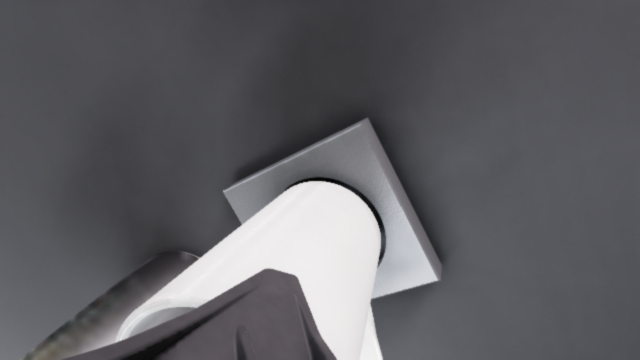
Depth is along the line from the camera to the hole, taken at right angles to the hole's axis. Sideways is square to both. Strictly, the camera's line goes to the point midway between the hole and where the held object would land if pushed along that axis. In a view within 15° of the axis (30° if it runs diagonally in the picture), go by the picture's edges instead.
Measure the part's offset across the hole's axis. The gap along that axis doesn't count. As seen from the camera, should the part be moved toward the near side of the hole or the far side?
far
